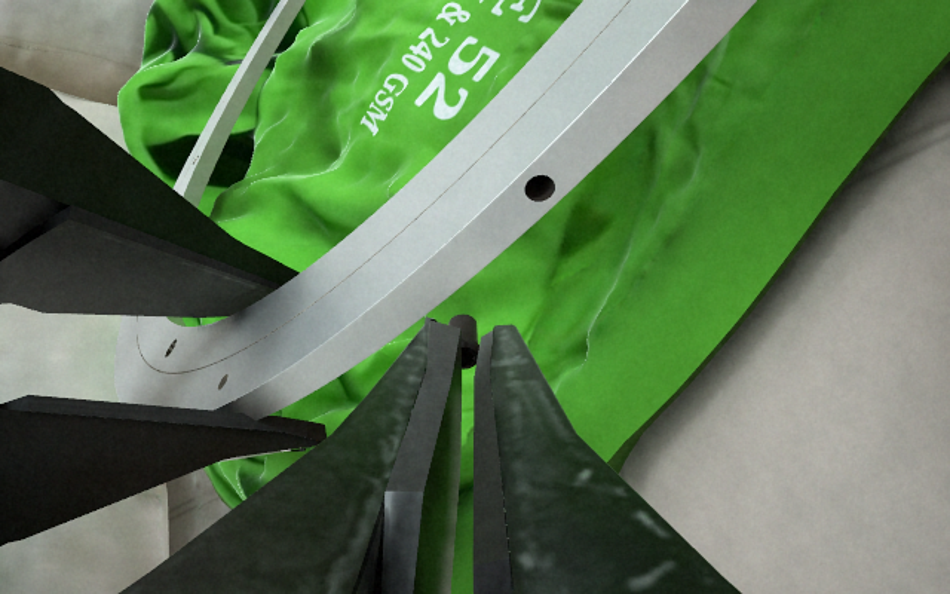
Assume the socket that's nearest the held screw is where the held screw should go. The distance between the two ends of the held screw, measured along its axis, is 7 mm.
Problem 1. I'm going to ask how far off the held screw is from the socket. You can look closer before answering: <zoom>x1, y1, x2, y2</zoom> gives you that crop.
<zoom>290, 120, 610, 440</zoom>
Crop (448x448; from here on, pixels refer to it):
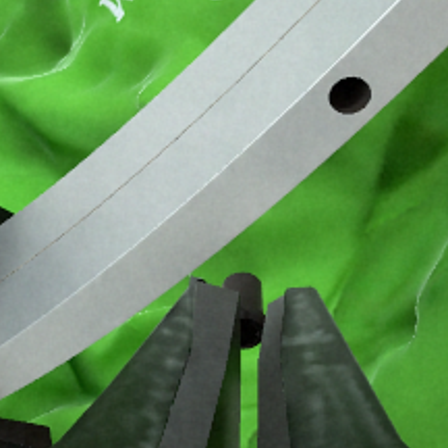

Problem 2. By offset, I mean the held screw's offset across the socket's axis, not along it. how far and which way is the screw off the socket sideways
14.7 mm left

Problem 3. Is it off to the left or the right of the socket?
left

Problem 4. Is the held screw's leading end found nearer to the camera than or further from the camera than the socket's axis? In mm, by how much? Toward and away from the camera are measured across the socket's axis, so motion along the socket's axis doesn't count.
further, 12.8 mm

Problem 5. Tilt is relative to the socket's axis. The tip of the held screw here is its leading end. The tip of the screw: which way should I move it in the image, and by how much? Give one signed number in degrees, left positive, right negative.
3°
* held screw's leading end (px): [242, 287]
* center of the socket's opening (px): [350, 95]
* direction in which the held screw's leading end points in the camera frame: [-0.03, -0.62, 0.78]

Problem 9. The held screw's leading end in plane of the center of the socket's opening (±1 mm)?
no
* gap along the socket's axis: 11.7 mm
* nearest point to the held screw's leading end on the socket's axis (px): [368, 159]
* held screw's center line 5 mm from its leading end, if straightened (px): [245, 320]
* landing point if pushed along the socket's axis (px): [234, 219]
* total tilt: 3 degrees
